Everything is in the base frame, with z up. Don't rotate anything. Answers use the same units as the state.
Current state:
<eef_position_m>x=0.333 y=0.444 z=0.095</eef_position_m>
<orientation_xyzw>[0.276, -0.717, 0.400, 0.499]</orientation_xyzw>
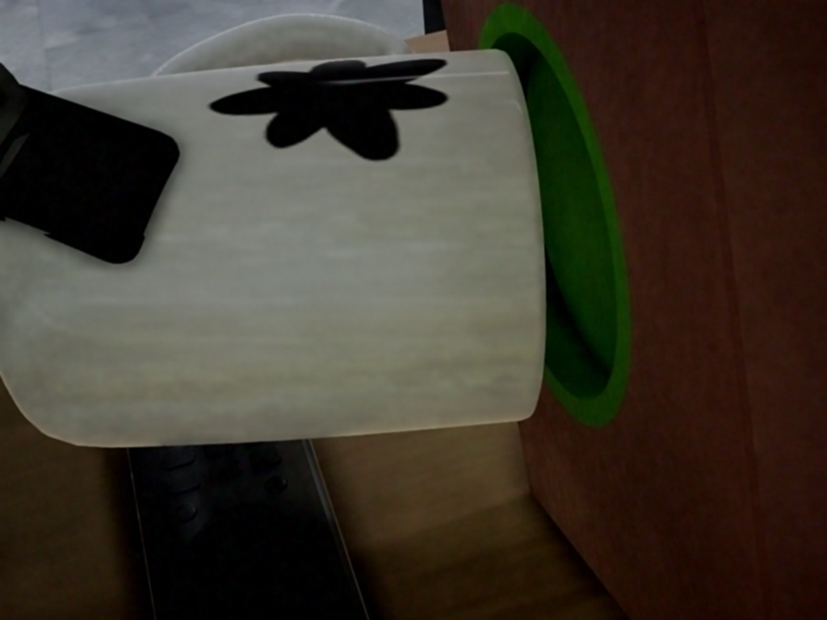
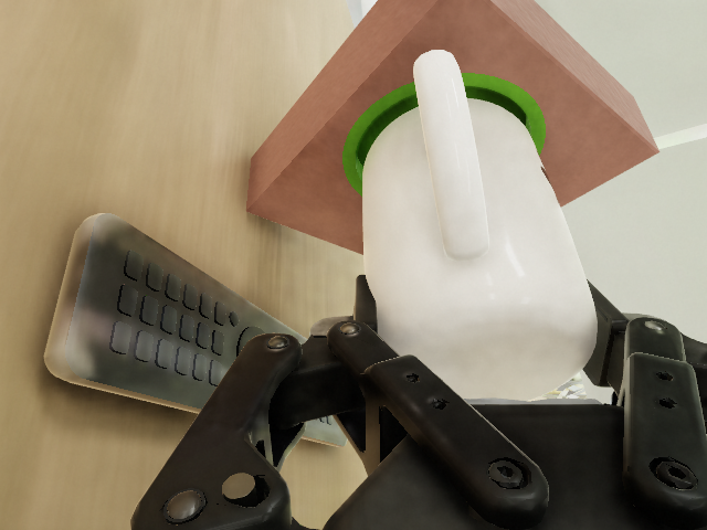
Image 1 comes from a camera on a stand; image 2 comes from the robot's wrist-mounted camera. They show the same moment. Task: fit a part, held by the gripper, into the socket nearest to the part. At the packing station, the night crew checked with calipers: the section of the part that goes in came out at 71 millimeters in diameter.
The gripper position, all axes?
x=0.333 y=0.444 z=0.095
